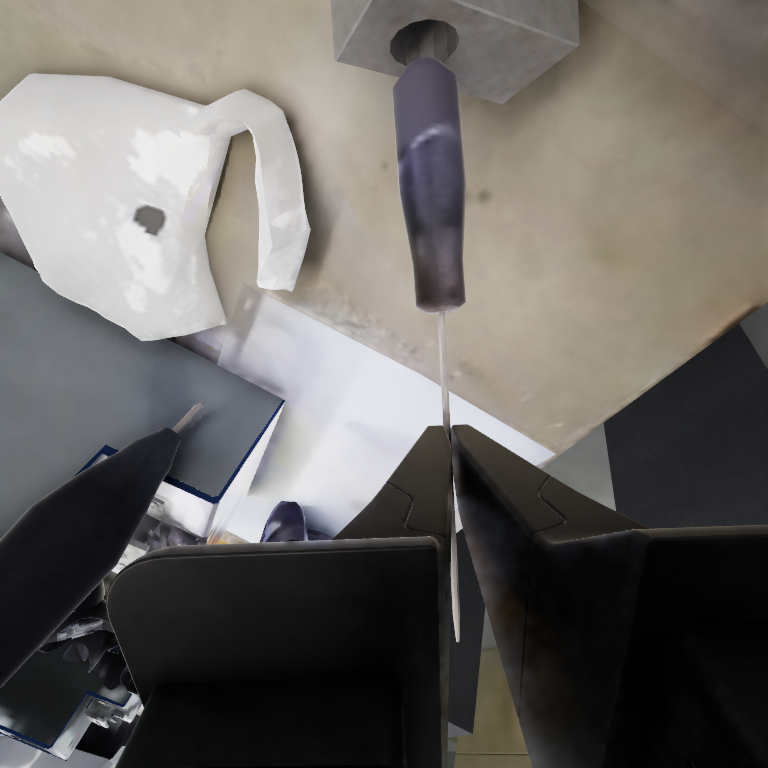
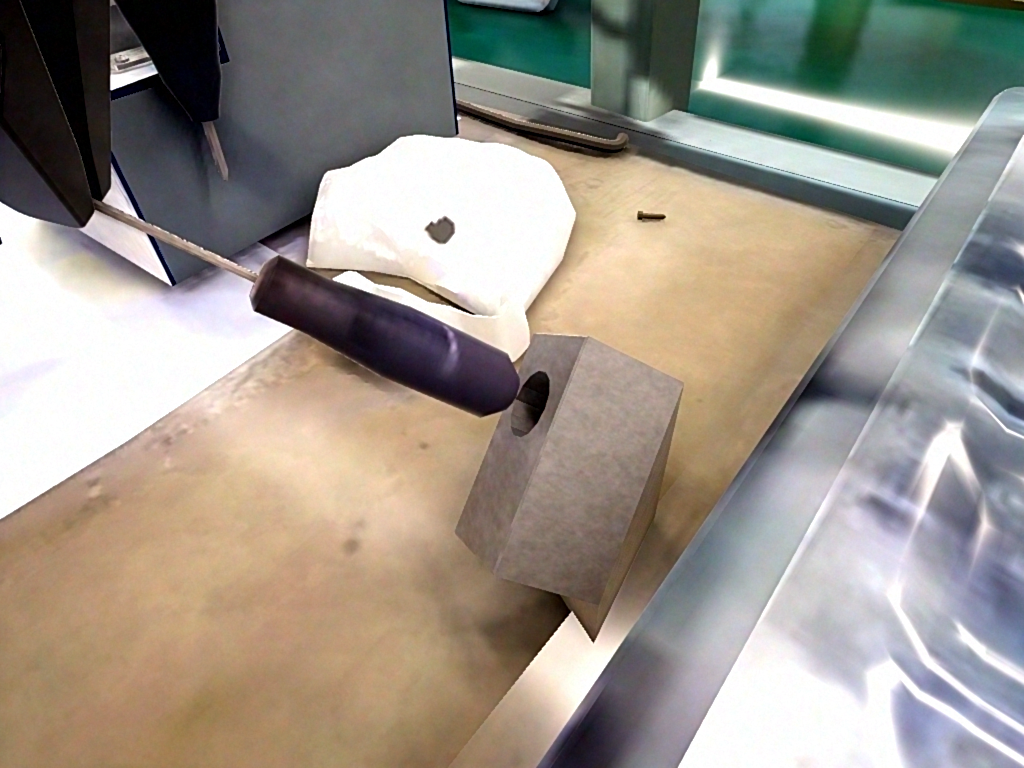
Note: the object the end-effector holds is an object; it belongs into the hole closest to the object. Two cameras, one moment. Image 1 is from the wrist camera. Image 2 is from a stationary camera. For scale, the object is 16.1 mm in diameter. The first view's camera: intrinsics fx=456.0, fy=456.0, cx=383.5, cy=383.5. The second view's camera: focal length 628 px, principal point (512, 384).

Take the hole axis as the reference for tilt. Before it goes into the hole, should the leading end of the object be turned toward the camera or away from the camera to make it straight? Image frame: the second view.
toward

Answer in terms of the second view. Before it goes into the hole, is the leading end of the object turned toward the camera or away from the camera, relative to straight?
away
